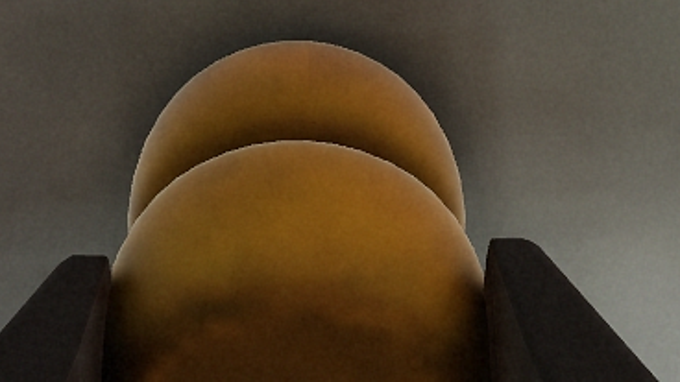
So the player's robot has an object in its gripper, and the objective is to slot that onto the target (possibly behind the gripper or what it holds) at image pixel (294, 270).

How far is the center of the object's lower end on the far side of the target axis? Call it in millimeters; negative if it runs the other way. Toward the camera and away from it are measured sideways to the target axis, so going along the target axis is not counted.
-3

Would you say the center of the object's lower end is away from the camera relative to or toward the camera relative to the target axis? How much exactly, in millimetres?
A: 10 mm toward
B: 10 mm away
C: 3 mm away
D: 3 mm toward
D

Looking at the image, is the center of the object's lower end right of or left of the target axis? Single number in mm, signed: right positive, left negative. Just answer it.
0

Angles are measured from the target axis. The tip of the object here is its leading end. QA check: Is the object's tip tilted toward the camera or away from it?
The tip is tilted 8° toward the camera.

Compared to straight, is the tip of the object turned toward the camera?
Yes

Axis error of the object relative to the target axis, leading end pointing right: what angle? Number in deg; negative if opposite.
-1
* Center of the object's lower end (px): [296, 268]
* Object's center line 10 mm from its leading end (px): [296, 357]
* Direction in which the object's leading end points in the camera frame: [0.02, -0.48, 0.88]
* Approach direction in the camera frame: [0.04, -0.35, 0.93]
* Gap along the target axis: 5 mm
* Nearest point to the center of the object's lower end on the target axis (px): [293, 305]
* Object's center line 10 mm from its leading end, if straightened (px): [294, 341]
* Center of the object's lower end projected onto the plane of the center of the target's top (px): [297, 234]
